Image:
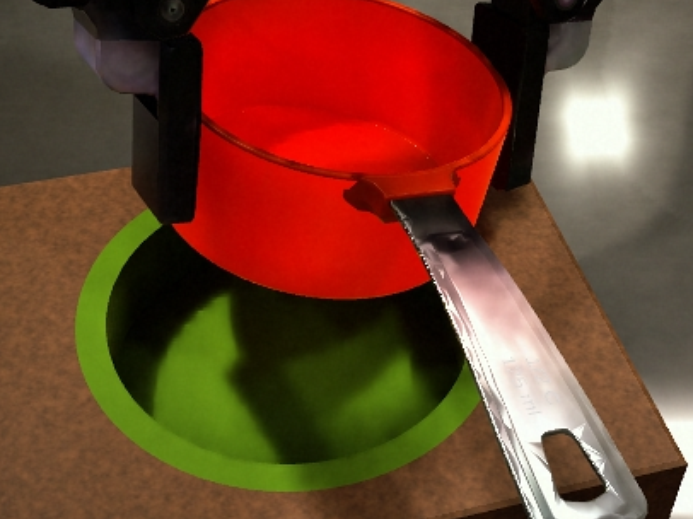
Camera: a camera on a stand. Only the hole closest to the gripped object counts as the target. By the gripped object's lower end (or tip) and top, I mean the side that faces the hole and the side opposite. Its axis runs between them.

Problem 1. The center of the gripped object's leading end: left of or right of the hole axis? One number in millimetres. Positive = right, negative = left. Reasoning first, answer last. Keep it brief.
Lower end at x=315, y=199, hole at x=289, y=313
Gap along the axis ≈ 6.2 mm
Pushed straight in, it lands at x=314, y=219
Its miss has a component of 23.4 px right
Scale that way ≈ 4.61 px/mm
Offset = 23.4 / 4.61 = 5.1 mm
So: 5.1

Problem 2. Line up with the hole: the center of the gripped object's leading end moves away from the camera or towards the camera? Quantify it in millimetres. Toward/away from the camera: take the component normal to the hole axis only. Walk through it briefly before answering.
Lower end at x=315, y=199, hole at x=289, y=313
Gap along the axis ≈ 6.2 mm
Pushed straight in, it lands at x=314, y=219
Its miss has a component of 94.9 px away from the camera
Scale that way ≈ 3.32 px/mm
Offset = 94.9 / 3.32 = 28.6 mm
So: 28.6 mm towards

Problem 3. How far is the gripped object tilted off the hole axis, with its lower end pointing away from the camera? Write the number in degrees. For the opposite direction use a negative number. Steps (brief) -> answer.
Lower end at x=315, y=199
30 mm back along its center line: x=337, y=85
If it were straight, that would be at x=318, y=94
The difference has a component of 10.6 px away from the camera
At about 3.05 px/mm, that's 10.6 / 3.05 = 3.5 mm
Its top leans asin(3.5 / 30) = 7° that way, so its lower end points towards the camera
So: -7

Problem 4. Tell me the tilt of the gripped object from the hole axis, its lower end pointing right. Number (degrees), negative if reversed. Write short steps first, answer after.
Lower end at x=315, y=199
30 mm back along its center line: x=337, y=85
If it were straight, that would be at x=318, y=94
The difference has a component of 18.6 px right
At about 4.82 px/mm, that's 18.6 / 4.82 = 3.9 mm
Its top leans asin(3.9 / 30) = 7° that way, so its lower end points left
So: -7

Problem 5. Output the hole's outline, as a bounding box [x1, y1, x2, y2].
[107, 189, 469, 464]

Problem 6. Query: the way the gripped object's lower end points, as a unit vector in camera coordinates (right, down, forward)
[-0.19, 0.78, 0.60]
